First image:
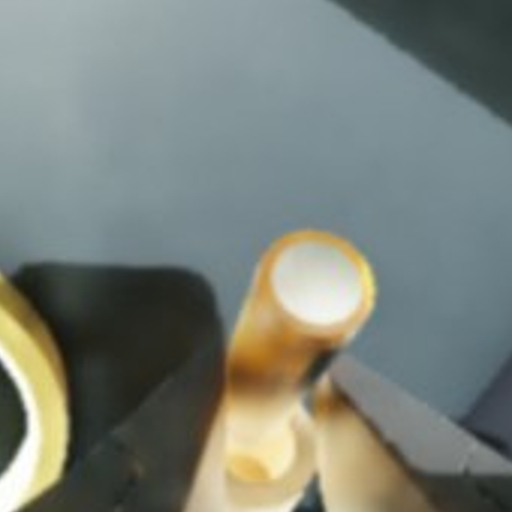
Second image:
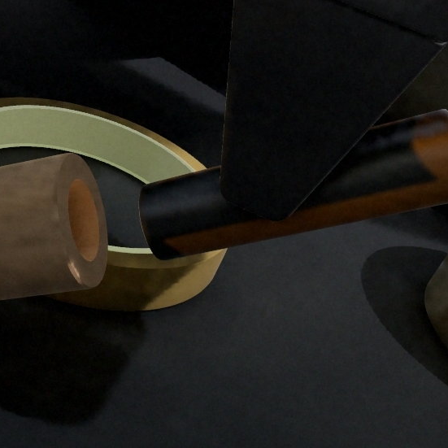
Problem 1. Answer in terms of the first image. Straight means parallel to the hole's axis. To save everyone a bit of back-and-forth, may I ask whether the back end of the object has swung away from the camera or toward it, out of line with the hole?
Toward

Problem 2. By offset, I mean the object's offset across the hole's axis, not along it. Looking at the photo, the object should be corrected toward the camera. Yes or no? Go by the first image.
Yes

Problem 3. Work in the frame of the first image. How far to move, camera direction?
2.2 mm toward the camera.

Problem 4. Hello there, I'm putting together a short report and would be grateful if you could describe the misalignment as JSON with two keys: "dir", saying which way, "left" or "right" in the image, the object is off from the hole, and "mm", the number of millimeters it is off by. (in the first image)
{"dir": "left", "mm": 3.6}

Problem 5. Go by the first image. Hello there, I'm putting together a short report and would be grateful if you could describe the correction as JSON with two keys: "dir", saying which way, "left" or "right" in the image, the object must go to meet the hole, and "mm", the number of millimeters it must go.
{"dir": "right", "mm": 3.6}

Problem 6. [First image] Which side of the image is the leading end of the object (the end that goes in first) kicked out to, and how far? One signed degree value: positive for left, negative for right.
4°

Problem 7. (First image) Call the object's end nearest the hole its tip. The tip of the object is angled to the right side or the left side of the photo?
It is angled to the left side.

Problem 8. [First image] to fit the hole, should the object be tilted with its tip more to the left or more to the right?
right
